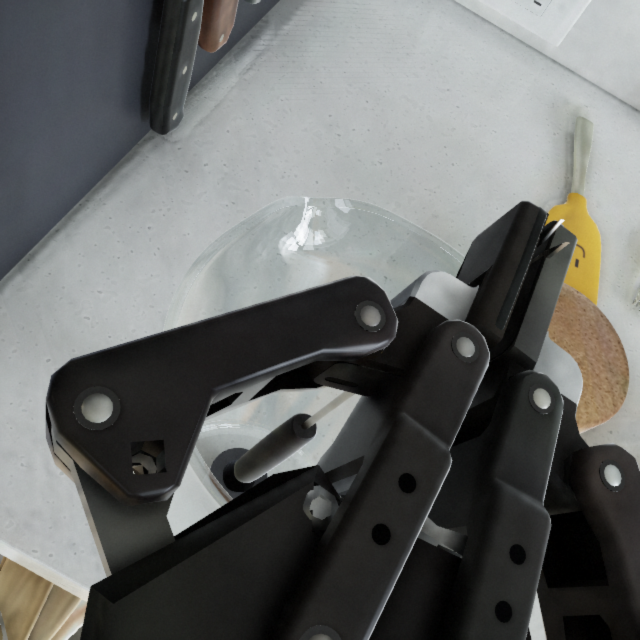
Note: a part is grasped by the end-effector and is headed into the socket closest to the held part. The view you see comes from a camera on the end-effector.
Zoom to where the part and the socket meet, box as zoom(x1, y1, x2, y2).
zoom(190, 440, 290, 540)
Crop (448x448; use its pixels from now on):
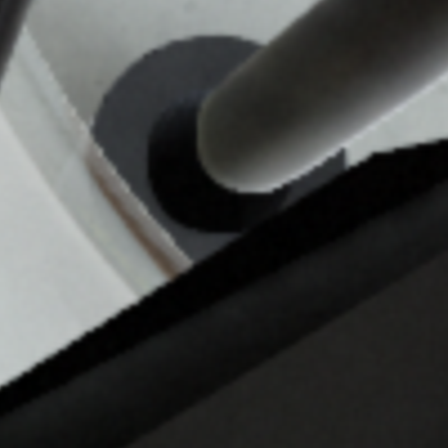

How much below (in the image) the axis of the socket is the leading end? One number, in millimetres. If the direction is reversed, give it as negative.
3

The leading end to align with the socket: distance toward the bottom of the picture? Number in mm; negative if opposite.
-3

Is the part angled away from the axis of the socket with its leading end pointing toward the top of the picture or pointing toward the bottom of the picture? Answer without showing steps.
up

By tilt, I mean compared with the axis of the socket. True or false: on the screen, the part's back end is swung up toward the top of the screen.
False

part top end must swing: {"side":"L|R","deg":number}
{"side":"L","deg":5}

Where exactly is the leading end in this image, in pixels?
(245, 139)

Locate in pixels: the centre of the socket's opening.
(220, 160)

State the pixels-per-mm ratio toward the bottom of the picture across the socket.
8.8

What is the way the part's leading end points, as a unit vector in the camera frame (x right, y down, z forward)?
[-0.39, 0.41, 0.83]

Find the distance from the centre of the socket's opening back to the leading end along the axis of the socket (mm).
17 mm

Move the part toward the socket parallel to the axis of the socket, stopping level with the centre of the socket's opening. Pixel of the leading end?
(213, 186)

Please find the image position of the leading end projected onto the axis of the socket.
(253, 112)

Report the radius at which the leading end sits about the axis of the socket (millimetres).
3 mm
